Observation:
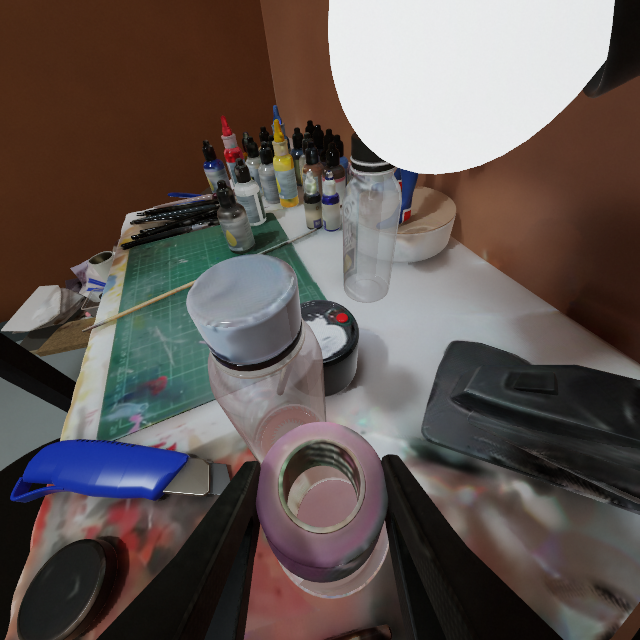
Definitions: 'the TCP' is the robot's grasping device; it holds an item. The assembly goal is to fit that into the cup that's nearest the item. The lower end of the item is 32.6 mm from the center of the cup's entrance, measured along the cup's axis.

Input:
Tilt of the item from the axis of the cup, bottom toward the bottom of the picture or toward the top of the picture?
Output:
Down

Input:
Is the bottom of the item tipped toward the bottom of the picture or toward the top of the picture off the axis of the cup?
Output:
Down

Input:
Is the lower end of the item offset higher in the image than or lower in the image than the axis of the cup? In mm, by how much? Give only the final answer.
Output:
0.5 mm lower

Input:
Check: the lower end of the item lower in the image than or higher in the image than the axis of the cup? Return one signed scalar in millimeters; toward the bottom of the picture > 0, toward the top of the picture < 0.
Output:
0.5

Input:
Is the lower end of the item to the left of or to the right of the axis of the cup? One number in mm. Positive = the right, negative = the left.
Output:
-0.9

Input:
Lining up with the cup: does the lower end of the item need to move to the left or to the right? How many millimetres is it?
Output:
0.9 mm right
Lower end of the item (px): [322, 501]
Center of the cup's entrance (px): [329, 511]
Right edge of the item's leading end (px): [381, 502]
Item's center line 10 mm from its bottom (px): [322, 489]
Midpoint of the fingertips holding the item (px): [321, 469]
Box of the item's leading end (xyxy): [262, 444, 382, 582]
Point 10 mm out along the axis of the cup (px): [328, 508]
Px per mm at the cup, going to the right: 2.2
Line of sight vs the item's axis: 20°
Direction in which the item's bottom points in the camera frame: [0.02, 0.81, 0.59]
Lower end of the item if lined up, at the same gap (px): [324, 499]
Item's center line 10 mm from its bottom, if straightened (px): [320, 496]
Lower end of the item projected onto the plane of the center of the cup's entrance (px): [327, 513]
